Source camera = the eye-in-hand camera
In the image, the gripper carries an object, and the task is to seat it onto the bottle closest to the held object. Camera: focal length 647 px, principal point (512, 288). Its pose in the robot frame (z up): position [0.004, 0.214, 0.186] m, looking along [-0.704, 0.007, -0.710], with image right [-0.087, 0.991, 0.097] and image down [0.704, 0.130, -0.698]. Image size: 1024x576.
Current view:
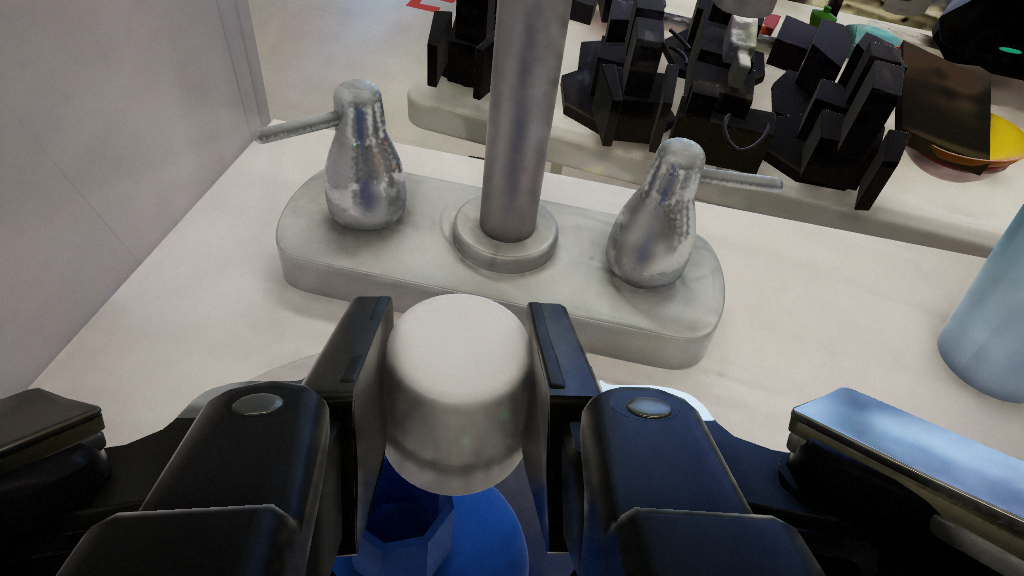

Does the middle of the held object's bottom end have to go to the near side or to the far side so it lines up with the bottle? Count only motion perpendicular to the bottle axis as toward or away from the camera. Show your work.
Leading end at (455, 427), bottle at (398, 496)
Gap along the axis ≈ 14.2 mm
Pushed straight on, it lands at (452, 468)
Its miss has a component of 26.2 px to the far side
Scale that way ≈ 5.03 px/mm
Offset = 26.2 / 5.03 = 5.2 mm
Answer: near side
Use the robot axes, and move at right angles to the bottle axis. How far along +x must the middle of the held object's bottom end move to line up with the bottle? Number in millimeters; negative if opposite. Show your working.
Move right ≈ -9.8 mm, along [-0.17, 0.98, 0.00]
Move to the far side ≈ -5.2 mm, along [-0.98, -0.17, 0.00]
x: -9.8 × -0.17 + -5.2 × -0.98 = 6.8 mm
Answer: 6.8
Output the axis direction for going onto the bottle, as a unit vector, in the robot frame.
[0.00, 0.00, -1.00]
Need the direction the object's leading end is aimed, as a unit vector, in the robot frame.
[-0.01, 0.00, -1.00]
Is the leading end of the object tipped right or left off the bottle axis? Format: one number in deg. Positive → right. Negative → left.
0
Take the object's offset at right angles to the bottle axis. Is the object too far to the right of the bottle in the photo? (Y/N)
Y
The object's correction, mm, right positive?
-9.8 mm
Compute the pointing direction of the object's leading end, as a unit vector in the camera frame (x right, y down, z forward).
[-0.10, 0.69, 0.72]
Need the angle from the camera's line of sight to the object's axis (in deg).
32°
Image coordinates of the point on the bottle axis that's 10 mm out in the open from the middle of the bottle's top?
(396, 468)
